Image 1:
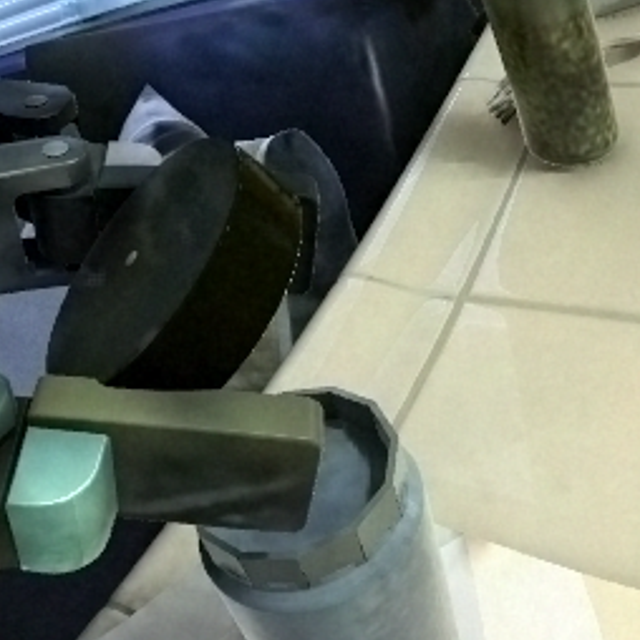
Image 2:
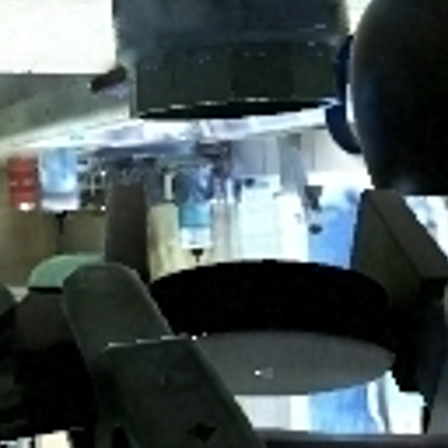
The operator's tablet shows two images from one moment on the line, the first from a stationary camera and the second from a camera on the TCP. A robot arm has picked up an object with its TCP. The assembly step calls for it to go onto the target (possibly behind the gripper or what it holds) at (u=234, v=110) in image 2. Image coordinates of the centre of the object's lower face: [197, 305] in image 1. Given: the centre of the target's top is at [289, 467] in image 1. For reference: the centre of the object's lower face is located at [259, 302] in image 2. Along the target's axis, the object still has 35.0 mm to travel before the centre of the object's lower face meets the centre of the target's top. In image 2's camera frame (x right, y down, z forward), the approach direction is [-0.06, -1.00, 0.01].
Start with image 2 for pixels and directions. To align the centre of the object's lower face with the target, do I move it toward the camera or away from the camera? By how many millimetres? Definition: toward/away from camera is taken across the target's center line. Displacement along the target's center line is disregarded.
Away, 2.6 mm

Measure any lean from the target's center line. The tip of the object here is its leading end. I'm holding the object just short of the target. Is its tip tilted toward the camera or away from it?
Away from the camera.

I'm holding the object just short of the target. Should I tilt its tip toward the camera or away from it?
Toward the camera.
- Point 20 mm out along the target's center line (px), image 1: [250, 382]
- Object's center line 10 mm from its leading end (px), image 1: [144, 268]
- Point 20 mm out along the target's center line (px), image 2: [241, 219]
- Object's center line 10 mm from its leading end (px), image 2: [261, 357]
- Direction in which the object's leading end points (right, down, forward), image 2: [0.03, -0.90, 0.44]
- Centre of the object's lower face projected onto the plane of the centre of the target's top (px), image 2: [246, 108]
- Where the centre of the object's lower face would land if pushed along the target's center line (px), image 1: [273, 461]

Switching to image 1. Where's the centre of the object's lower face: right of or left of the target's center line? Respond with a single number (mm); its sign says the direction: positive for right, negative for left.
-2.0

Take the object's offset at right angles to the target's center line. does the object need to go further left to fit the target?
no

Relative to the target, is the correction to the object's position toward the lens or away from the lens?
Toward the lens

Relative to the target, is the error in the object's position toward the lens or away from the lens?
Away from the lens
